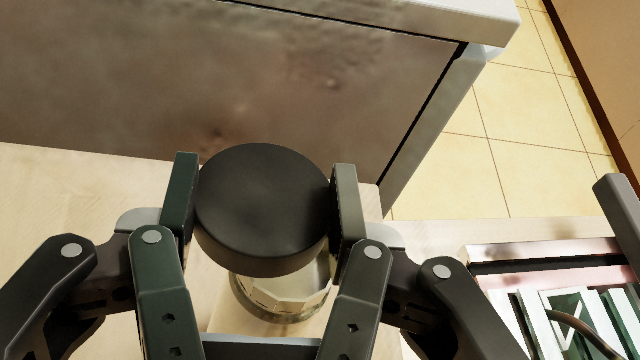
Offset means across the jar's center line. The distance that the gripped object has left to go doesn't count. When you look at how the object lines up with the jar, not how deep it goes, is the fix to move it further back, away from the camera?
Yes
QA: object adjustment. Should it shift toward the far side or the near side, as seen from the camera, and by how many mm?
Far side, 12.1 mm
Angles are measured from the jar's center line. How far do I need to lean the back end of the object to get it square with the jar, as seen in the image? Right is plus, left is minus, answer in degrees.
5°
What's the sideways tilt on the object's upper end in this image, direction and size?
Left, 5°
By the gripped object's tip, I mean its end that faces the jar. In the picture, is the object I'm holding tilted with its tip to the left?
No
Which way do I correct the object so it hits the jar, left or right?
right
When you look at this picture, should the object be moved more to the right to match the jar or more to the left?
right
